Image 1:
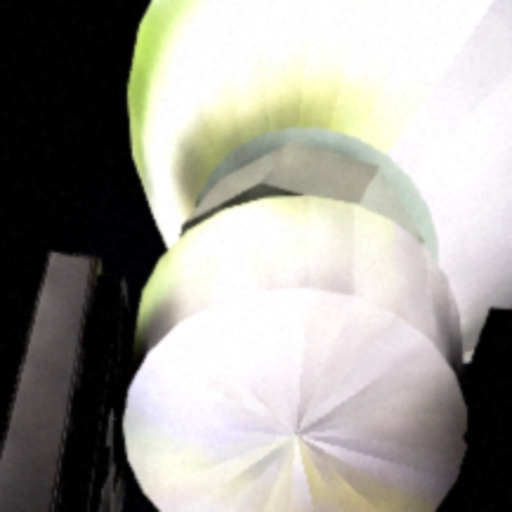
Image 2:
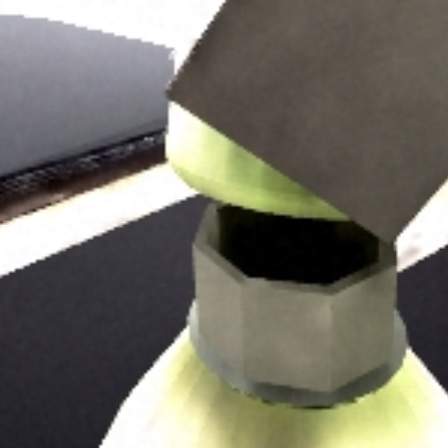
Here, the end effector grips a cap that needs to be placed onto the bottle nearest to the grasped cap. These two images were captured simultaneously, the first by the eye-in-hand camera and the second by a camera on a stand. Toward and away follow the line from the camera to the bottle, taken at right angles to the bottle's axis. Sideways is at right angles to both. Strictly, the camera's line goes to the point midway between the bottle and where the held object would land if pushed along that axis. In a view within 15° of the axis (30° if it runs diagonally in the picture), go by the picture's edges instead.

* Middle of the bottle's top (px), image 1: (281, 301)
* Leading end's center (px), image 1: (298, 323)
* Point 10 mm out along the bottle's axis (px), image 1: (254, 347)
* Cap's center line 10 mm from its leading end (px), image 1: (297, 388)
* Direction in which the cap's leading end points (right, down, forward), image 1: [0.00, -0.47, 0.88]
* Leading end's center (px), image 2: (286, 181)
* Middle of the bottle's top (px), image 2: (294, 232)
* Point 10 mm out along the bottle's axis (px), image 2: (294, 154)
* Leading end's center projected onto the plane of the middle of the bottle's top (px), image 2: (287, 219)
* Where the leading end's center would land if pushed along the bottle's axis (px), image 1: (311, 300)
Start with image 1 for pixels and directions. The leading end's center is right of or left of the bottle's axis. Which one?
Right
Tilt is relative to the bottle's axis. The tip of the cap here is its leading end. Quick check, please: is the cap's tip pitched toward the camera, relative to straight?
Yes
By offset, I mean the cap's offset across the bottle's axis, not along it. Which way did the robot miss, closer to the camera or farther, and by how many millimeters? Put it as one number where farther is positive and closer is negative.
-2 mm
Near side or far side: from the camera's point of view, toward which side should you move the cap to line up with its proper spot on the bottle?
Far side
